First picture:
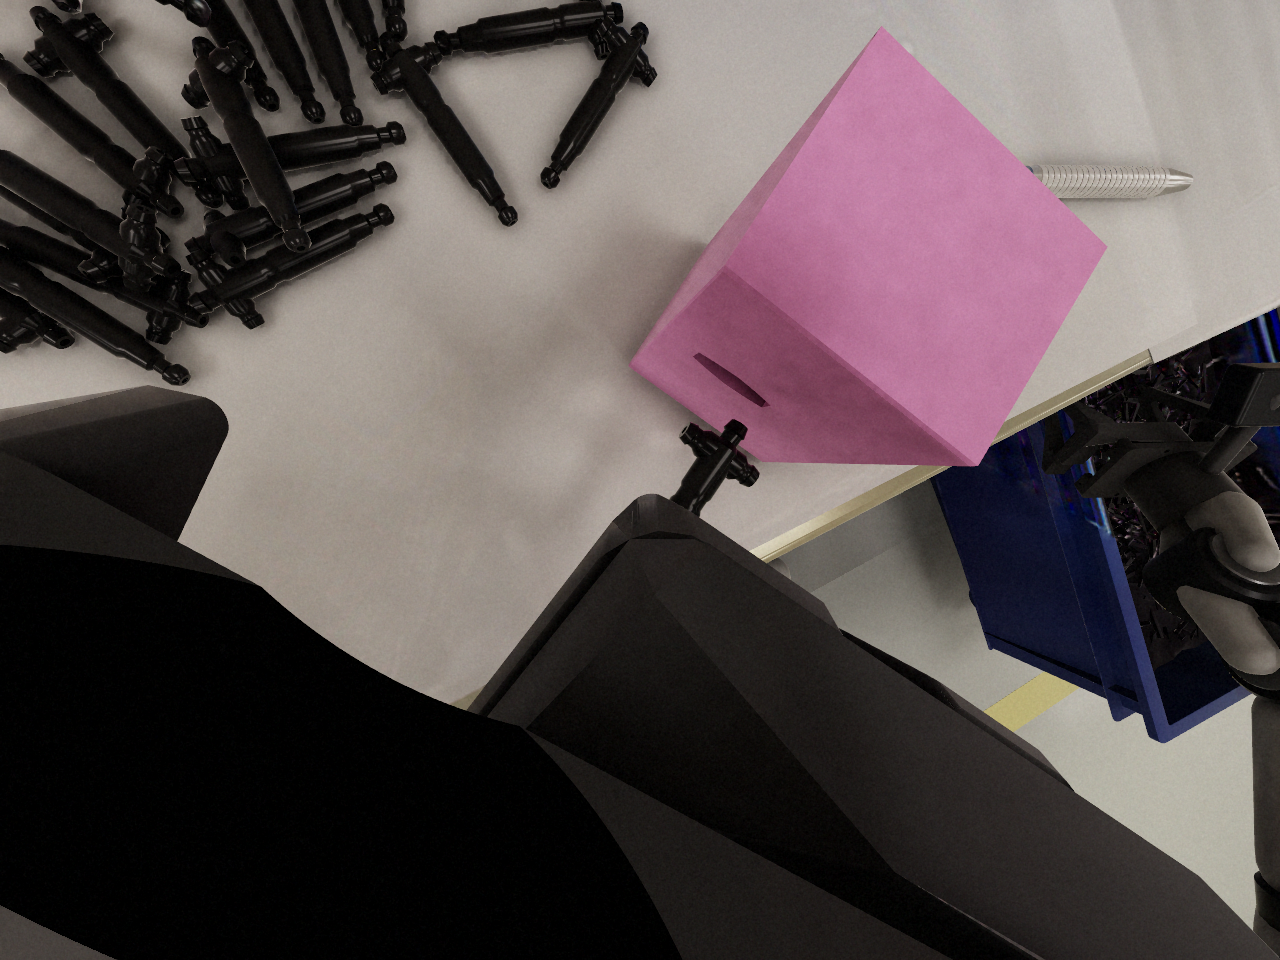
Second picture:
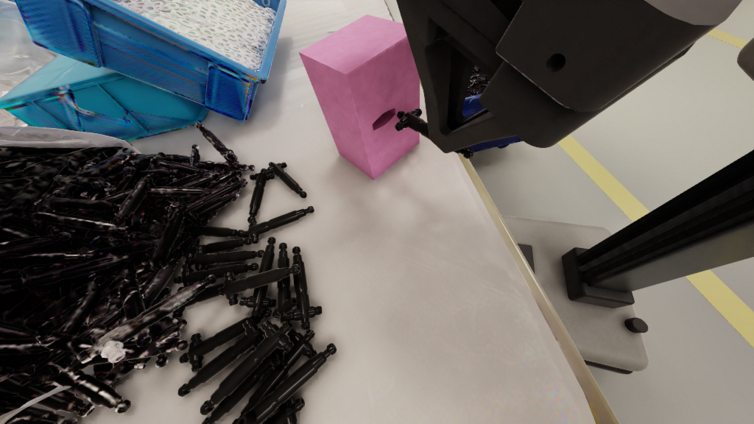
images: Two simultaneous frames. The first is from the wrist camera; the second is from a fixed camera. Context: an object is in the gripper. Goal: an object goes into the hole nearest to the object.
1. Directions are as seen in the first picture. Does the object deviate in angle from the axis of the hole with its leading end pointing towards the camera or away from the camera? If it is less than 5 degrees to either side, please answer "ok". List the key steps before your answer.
If it were straight, the object would be seen about 75° from end-on
It's seen about 76° from end-on
Its tail end leans 76 - 75 = 1° away from the camera, so its leading end points towards the camera
=> ok

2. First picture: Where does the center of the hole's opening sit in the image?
(731,380)

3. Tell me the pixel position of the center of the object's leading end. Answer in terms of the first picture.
(739,424)

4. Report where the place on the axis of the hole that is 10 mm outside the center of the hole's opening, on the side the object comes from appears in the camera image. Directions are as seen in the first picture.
(709,414)

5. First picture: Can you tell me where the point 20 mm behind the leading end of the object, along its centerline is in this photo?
(693,494)

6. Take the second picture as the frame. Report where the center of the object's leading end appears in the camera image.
(399,114)

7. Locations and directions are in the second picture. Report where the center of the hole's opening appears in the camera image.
(384,119)

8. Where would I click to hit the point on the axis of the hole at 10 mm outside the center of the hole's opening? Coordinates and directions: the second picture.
(394,124)

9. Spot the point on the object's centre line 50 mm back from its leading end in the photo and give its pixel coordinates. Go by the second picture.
(460,148)

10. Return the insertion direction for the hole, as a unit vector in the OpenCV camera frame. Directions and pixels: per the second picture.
[-0.67, -0.57, 0.47]

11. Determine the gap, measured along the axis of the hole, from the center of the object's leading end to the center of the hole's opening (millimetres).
8.7 mm

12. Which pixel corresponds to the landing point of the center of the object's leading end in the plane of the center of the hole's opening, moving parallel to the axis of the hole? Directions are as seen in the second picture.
(390,109)

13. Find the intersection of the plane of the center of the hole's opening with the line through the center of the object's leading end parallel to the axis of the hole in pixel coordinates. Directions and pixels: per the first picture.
(758,394)

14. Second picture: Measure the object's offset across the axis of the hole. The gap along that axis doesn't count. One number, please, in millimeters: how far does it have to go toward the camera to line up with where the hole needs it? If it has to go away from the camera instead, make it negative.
+1.7 mm

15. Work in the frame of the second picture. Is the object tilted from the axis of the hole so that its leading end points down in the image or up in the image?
up

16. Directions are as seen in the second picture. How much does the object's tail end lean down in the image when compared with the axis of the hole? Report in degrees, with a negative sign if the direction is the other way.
2
